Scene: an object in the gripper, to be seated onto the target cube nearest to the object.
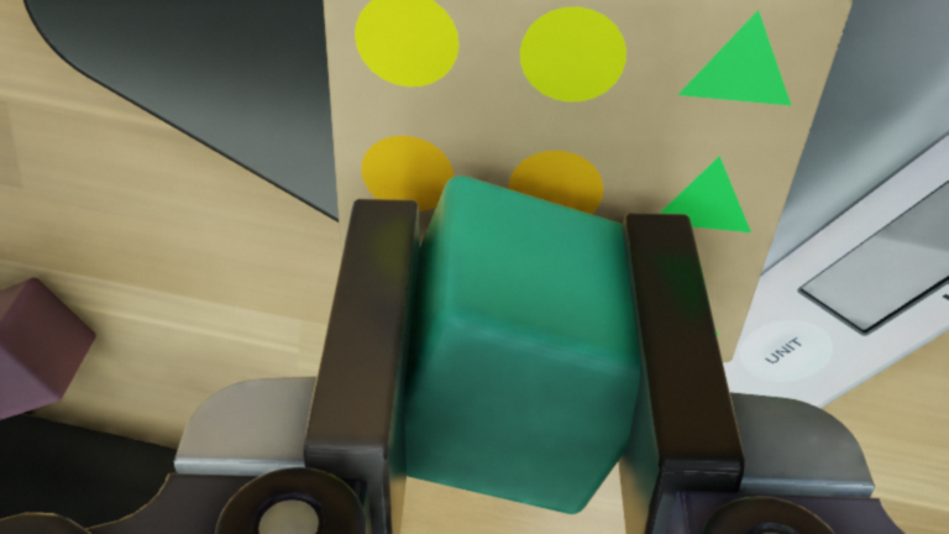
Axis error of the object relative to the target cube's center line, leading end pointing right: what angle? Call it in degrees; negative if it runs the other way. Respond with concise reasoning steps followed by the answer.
Leading end at (514, 274)
20 mm back along its center line: (517, 391)
If it were straight, that would be at (500, 395)
The difference has a component of 15.9 px right
At about 9.09 px/mm, that's 15.9 / 9.09 = 1.7 mm
Its rear end leans asin(1.7 / 20) = 5° that way, so its leading end points left
Answer: -5
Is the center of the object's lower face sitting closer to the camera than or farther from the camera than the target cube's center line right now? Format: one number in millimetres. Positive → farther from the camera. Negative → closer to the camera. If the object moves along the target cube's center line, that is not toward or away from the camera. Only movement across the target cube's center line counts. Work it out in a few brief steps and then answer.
Leading end at (514, 274), target cube at (555, 189)
Gap along the axis ≈ 5.3 mm
Pushed straight on, it lands at (517, 247)
Its miss has a component of 60.6 px farther from the camera
Scale that way ≈ 6.15 px/mm
Offset = 60.6 / 6.15 = 9.9 mm
Answer: 9.9
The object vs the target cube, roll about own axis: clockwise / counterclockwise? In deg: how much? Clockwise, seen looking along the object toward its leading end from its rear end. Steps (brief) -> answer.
Across its leading end, its midline runs from (418, 246) to (607, 300)
Matched to the target cube, that would run from (413, 269) to (615, 278)
So it's rolled about 17° clockwise
Answer: 17 deg clockwise
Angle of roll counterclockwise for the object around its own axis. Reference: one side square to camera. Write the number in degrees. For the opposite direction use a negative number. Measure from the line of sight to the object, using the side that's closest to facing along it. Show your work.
Across its leading end, its midline runs from (418, 246) to (607, 300)
Square to the camera, that would run from (413, 276) to (616, 271)
So it's rolled about 22° clockwise
Answer: -22
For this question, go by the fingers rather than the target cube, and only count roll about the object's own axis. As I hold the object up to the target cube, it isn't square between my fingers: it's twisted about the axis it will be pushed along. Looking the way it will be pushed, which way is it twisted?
Clockwise
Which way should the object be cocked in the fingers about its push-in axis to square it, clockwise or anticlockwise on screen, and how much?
anticlockwise, 18°
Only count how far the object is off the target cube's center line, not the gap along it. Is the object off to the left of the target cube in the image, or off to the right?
It's off to the left.
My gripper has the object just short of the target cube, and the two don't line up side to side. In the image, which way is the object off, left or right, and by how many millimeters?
Left, 4.1 mm
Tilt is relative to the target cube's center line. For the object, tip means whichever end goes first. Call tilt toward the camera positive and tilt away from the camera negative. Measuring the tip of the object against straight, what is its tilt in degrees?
-2°
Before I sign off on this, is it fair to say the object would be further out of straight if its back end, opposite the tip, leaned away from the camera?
No
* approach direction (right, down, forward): [0.11, -0.66, 0.74]
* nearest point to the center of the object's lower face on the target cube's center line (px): (553, 216)
